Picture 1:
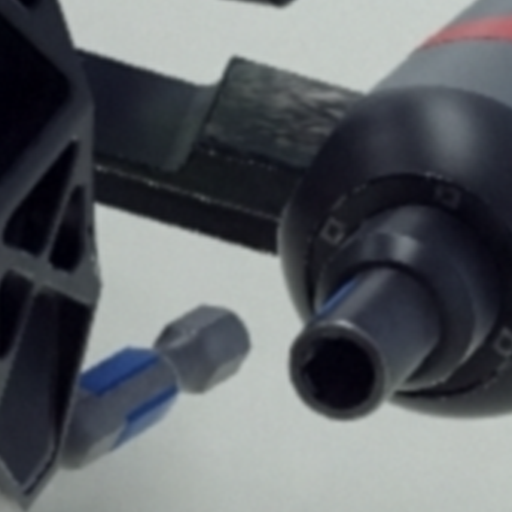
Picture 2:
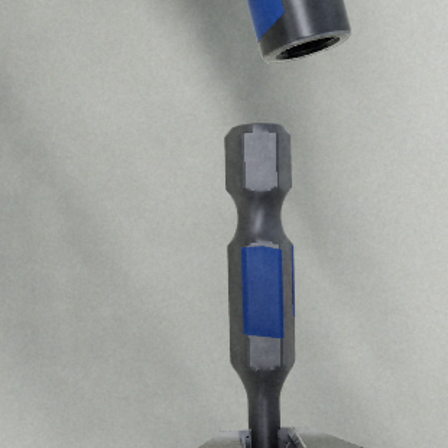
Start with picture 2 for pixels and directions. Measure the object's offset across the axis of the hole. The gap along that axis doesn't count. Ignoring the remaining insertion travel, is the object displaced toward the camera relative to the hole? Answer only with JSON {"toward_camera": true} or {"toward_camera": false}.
{"toward_camera": true}

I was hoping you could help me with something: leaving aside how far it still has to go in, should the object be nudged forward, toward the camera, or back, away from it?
back

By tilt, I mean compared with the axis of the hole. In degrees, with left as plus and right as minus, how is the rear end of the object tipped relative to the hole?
+13°

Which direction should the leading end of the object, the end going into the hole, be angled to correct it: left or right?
left

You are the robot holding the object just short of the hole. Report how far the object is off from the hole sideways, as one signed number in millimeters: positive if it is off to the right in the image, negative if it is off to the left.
-7 mm

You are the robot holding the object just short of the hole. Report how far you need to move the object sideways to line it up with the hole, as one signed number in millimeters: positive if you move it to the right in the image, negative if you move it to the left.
+7 mm
